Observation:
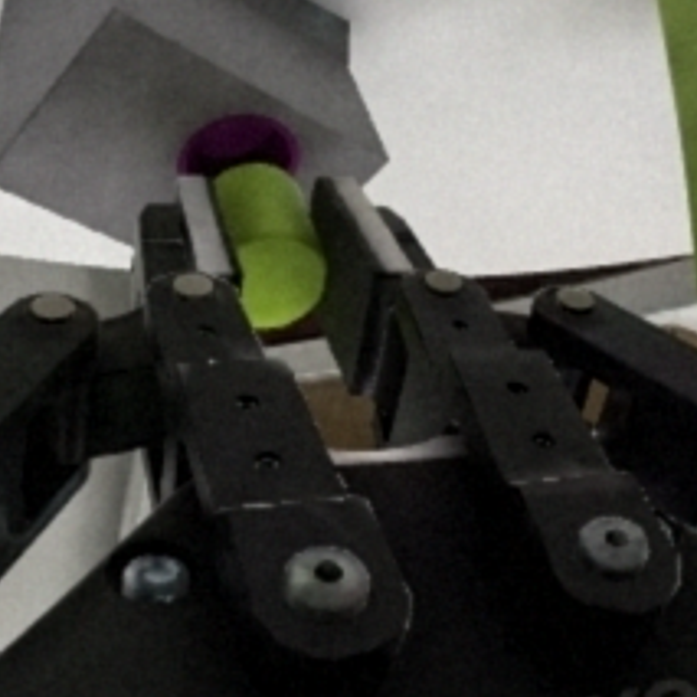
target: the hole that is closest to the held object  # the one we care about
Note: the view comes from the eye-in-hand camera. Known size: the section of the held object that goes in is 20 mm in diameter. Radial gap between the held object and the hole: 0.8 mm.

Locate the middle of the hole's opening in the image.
[238, 163]
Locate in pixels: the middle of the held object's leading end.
[250, 208]
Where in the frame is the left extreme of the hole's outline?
[186, 177]
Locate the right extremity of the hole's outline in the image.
[291, 149]
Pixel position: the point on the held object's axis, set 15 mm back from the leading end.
[264, 255]
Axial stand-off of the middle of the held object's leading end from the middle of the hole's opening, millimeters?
15.0 mm
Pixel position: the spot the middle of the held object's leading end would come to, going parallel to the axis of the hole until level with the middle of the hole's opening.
[237, 156]
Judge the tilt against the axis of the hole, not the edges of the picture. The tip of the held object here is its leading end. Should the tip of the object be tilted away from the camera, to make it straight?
No
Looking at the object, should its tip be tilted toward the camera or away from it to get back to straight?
toward
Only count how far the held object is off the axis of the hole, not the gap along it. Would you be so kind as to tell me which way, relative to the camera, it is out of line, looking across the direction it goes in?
Toward the camera
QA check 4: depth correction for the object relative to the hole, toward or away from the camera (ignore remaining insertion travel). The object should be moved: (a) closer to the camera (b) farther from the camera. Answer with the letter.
b
